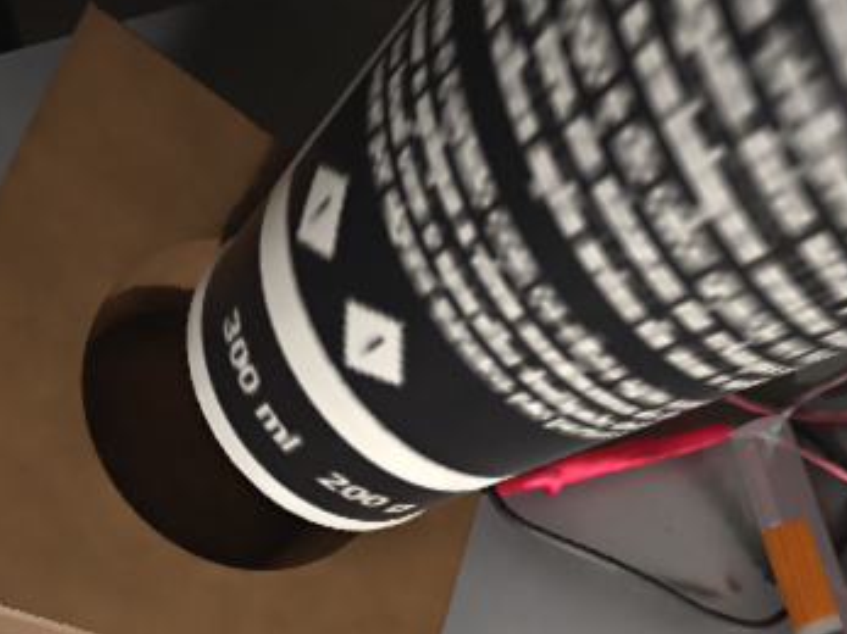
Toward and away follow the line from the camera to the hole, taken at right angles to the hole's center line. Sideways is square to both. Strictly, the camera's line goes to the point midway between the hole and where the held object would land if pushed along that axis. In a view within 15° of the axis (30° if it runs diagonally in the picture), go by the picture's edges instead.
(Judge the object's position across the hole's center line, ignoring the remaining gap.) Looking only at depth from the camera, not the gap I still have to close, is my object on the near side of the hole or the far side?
It's on the far side.
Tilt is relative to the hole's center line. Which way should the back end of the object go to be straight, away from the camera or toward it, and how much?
Toward the camera, 8 degrees.
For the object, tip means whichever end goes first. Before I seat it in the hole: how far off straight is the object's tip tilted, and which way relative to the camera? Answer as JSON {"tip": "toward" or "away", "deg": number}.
{"tip": "toward", "deg": 8}
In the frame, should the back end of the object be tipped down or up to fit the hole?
down
